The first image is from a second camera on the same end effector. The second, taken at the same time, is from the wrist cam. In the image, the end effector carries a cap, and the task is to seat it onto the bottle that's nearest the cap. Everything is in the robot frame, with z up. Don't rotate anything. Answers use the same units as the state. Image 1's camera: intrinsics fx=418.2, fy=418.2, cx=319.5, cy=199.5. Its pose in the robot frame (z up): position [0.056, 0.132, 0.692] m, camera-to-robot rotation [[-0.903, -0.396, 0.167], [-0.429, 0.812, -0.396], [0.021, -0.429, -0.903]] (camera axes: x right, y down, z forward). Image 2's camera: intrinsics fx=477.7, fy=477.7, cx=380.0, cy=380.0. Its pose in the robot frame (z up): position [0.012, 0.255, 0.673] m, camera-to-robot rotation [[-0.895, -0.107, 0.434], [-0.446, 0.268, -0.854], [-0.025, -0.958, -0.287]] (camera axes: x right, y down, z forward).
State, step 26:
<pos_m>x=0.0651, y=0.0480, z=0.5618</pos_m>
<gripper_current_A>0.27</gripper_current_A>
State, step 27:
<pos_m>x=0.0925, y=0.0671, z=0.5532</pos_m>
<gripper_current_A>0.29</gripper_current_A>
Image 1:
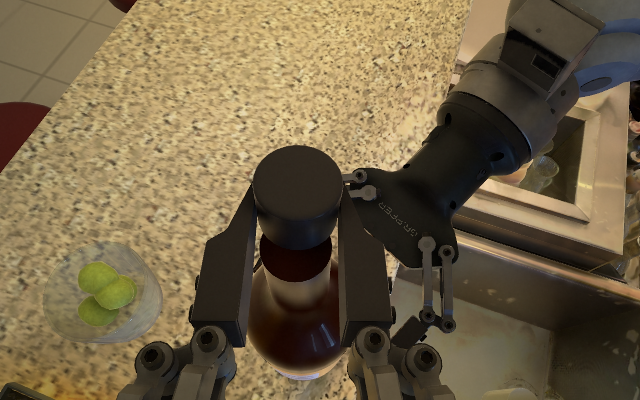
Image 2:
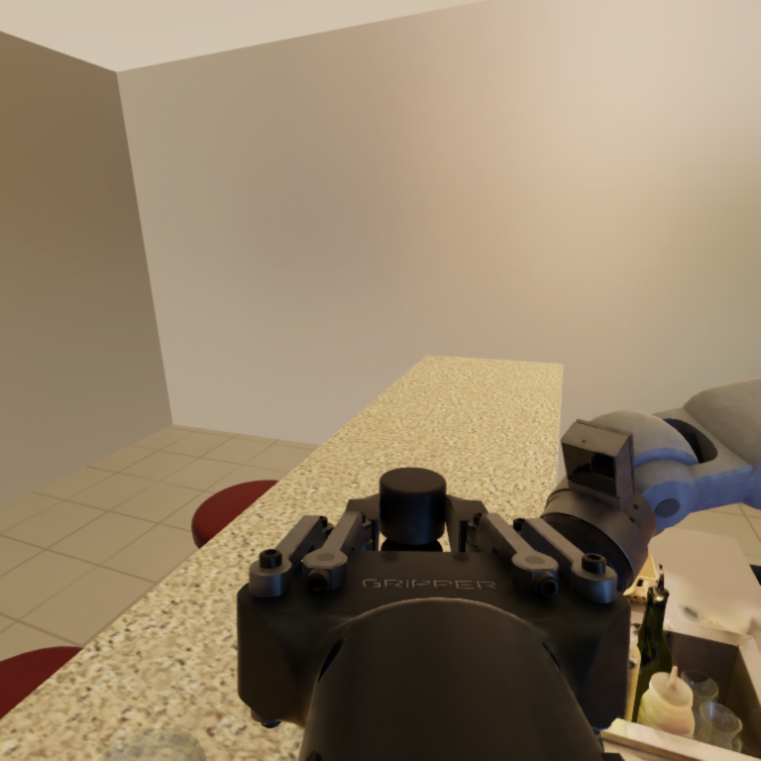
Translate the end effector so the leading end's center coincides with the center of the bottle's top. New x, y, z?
x=0.0878, y=0.0783, z=0.5502

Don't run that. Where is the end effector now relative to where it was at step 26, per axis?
x=0.0274, y=0.0191, z=-0.0086
